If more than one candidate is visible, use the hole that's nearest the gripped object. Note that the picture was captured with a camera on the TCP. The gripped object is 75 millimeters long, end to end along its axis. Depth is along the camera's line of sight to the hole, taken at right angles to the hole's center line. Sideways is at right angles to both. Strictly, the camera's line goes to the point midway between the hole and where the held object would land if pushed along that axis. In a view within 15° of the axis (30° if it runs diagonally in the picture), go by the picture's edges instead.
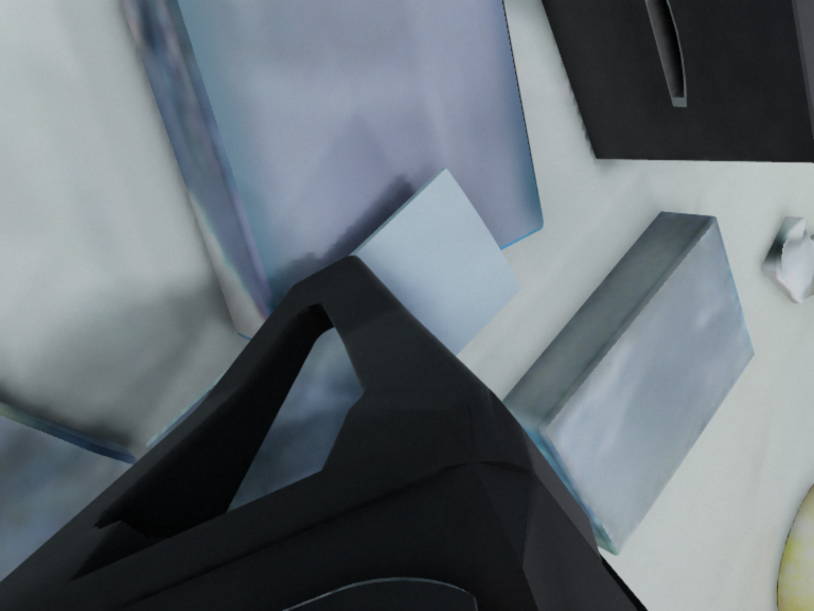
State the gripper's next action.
Tilt the gripped object's rear end 13° to the near side, pivoting on its leading end. Shift the gripped object 0.41 cm toward the top of the picture. Then slide it straight in.
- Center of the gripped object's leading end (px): (485, 232)
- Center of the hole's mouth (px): (665, 32)
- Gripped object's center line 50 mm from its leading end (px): (309, 403)
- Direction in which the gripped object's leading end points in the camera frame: [0.71, -0.68, 0.18]
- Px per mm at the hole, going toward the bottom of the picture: 4.0
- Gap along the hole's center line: 7.77 cm
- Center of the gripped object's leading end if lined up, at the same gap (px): (471, 218)
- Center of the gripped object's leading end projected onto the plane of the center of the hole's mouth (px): (677, 43)
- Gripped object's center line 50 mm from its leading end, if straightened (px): (314, 400)
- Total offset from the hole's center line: 0.41 cm
